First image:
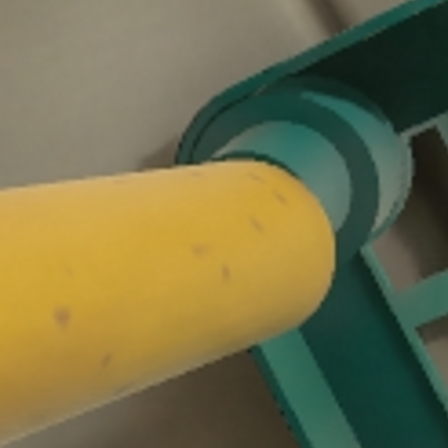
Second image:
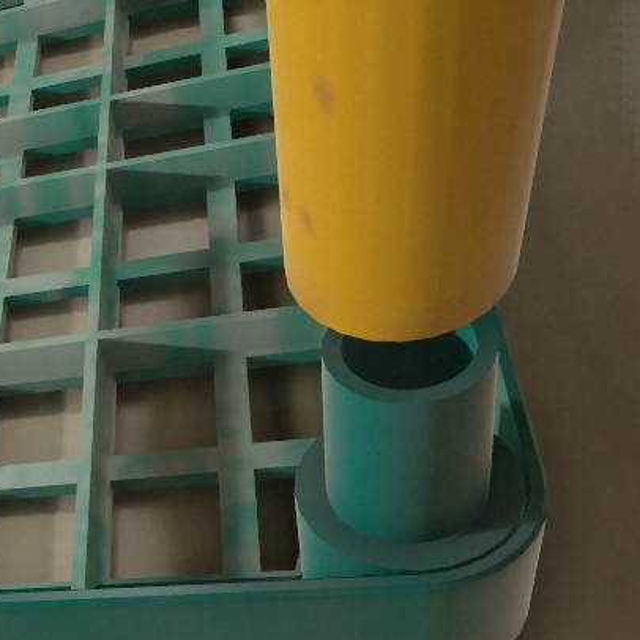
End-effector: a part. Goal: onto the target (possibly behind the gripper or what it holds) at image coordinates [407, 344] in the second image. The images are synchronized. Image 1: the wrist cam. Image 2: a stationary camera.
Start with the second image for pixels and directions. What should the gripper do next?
Tilt the part's back end 7° farther from the camera, pivoting on its leading end. Shift the part 1.0 mm right and 2.1 mm closer to the camera. Then push it straight on.
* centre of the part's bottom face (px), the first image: x=245, y=248
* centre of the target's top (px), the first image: x=247, y=218
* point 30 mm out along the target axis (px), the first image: x=188, y=269
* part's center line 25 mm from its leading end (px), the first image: x=178, y=266
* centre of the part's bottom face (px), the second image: x=397, y=258
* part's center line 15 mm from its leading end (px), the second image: x=403, y=136
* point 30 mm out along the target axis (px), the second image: x=412, y=74
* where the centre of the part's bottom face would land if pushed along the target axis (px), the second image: x=396, y=329
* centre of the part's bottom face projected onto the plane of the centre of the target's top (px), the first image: x=262, y=233

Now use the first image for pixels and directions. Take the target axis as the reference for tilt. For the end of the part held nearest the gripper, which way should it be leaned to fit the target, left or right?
right
